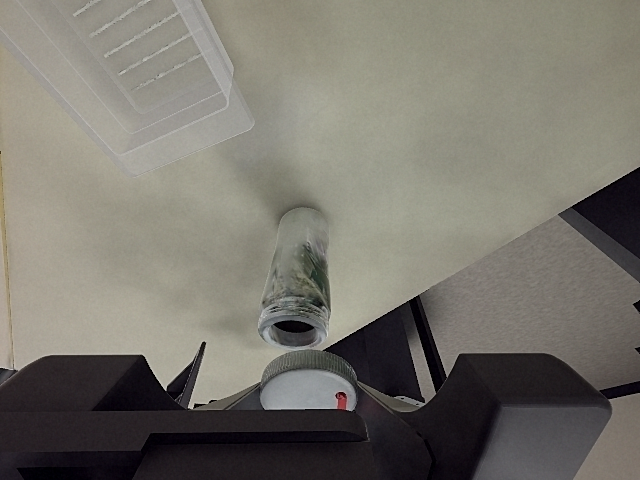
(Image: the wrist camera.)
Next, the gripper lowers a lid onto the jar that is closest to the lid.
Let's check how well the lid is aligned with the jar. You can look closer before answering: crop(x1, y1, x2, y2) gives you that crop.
crop(240, 270, 450, 480)
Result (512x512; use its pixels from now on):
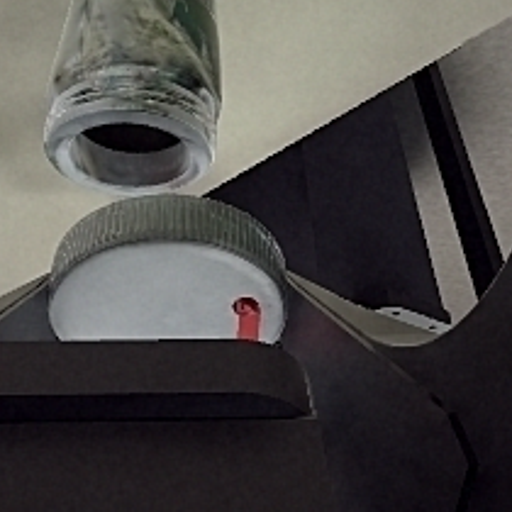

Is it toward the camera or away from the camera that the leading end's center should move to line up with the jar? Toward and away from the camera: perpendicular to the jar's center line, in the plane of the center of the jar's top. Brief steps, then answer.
Leading end at [169, 270], jar at [129, 157]
Gap along the axis ≈ 28.1 mm
Pushed straight on, it lands at [175, 155]
Its miss has a component of 4.7 px toward the camera
Scale that way ≈ 1.95 px/mm
Offset = 4.7 / 1.95 = 2.4 mm
=> Away

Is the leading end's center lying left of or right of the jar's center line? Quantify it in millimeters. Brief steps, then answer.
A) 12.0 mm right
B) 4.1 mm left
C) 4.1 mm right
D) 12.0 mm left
Leading end at [169, 270], jar at [129, 157]
Gap along the axis ≈ 28.1 mm
Pushed straight on, it lands at [175, 155]
Its miss has a component of 45.3 px right
Scale that way ≈ 3.79 px/mm
Offset = 45.3 / 3.79 = 12.0 mm
=> A

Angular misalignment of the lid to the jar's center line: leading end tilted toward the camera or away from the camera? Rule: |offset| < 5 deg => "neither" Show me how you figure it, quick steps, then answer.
Leading end at [169, 270]
10 mm back along its center line: [167, 314]
If it were straight, that would be at [166, 319]
The difference has a component of 3.6 px toward the camera
At about 1.62 px/mm, that's 3.6 / 1.62 = 2.2 mm
Its rear end leans asin(2.2 / 10) = 13° that way, so its leading end points away from the camera
=> Away

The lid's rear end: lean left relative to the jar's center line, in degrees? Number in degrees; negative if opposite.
0
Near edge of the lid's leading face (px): [177, 191]
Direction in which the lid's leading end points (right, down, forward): [0.00, -0.46, 0.89]
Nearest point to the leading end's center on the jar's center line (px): [117, 271]
